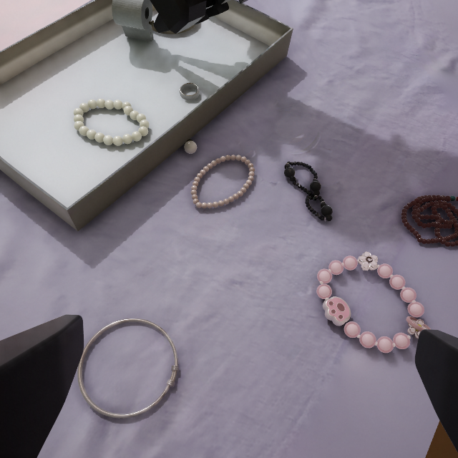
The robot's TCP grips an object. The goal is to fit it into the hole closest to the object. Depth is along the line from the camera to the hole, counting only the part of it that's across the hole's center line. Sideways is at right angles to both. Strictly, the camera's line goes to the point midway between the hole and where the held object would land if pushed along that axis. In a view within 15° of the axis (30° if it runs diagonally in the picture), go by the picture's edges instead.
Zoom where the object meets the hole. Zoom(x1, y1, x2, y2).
zoom(90, 0, 190, 100)
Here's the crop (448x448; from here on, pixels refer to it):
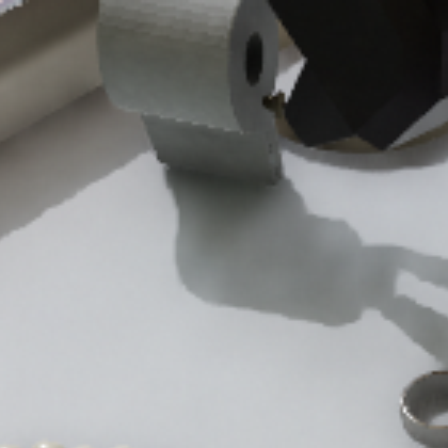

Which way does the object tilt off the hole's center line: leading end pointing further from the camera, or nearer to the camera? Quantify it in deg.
Nearer, 3°

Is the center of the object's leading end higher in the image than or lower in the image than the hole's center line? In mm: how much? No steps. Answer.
Lower, 9.4 mm
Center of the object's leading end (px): (263, 101)
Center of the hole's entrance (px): (254, 59)
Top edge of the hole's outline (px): (256, 32)
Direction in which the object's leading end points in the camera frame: [-0.97, -0.25, 0.05]
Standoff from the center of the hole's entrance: 2.3 mm
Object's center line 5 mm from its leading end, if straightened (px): (281, 104)
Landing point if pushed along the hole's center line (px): (254, 99)
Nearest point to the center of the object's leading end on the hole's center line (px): (262, 61)
